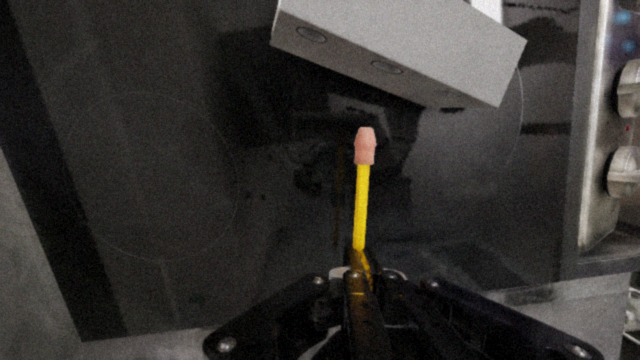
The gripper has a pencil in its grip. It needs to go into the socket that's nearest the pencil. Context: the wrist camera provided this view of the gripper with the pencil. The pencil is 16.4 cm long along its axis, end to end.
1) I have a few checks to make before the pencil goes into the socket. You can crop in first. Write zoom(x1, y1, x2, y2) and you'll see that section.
zoom(260, 10, 470, 220)
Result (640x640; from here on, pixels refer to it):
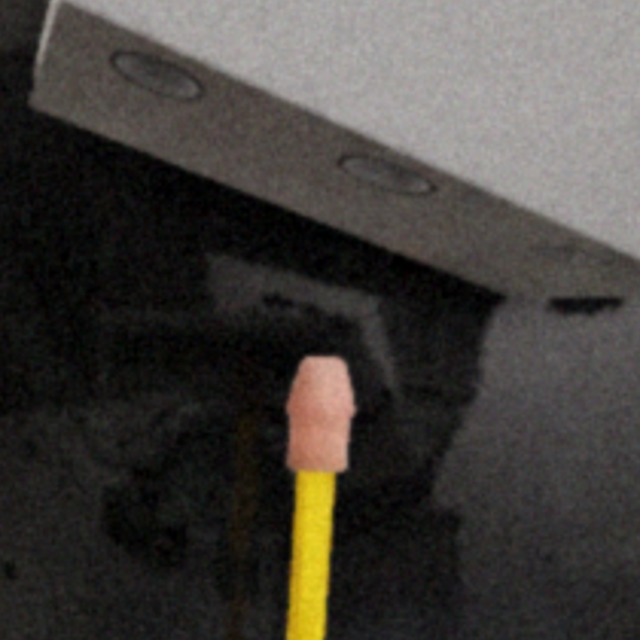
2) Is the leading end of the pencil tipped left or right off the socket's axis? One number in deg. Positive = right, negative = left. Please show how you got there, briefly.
Leading end at (323, 357)
50 mm back along its center line: (307, 600)
If it were straight, that would be at (247, 587)
The difference has a component of 60.9 px right
At about 4.78 px/mm, that's 60.9 / 4.78 = 12.7 mm
Its tail end leans asin(12.7 / 50) = 15° that way, so its leading end points left
Final answer: -15
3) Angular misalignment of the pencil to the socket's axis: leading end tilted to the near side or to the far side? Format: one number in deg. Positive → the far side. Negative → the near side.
0
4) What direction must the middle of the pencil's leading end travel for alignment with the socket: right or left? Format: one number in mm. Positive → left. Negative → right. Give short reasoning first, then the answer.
Leading end at (323, 357), socket at (386, 176)
Gap along the axis ≈ 35.3 mm
Pushed straight in, it lands at (383, 175)
Its miss has a component of 2.5 px left
Scale that way ≈ 5.3 px/mm
Offset = 2.5 / 5.3 = 0.5 mm
Final answer: -0.5
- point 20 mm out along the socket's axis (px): (351, 281)
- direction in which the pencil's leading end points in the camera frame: [0.04, -0.99, -0.16]
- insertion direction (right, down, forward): [0.29, -0.94, -0.20]
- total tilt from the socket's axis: 15°
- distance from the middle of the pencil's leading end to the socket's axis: 0.5 mm
